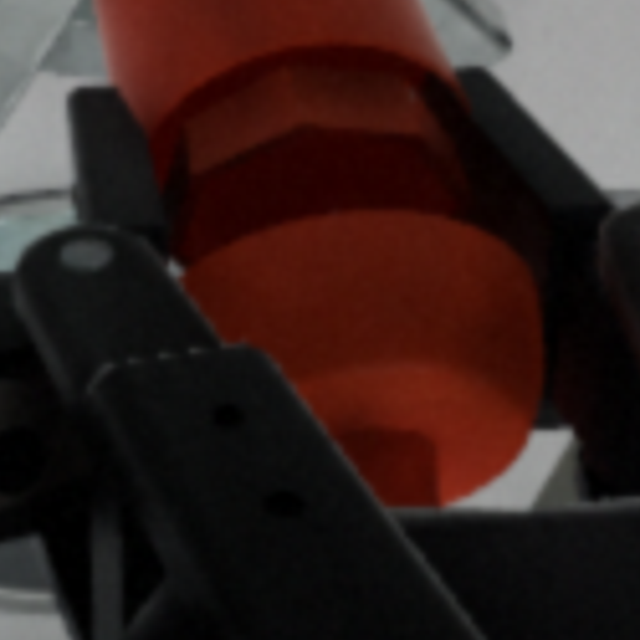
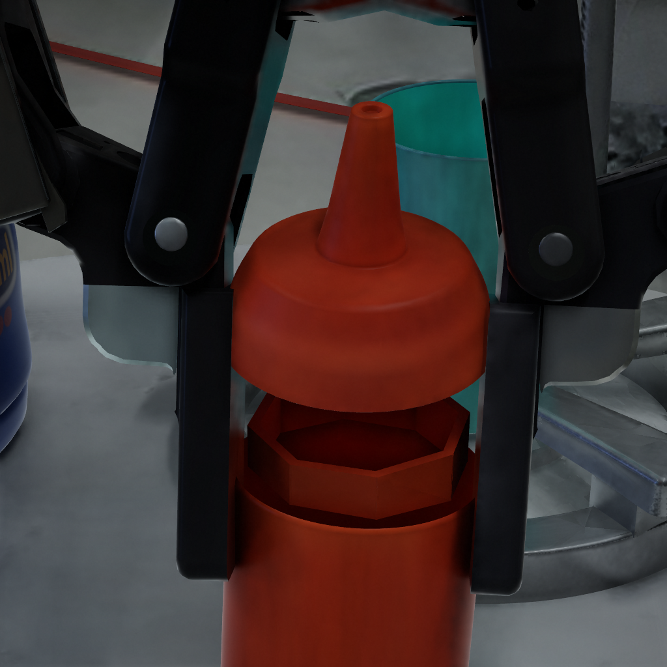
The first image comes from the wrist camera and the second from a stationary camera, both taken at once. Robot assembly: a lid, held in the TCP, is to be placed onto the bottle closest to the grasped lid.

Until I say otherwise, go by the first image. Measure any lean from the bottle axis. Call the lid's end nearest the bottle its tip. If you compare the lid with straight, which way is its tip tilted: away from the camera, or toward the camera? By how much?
Toward the camera, 4 degrees
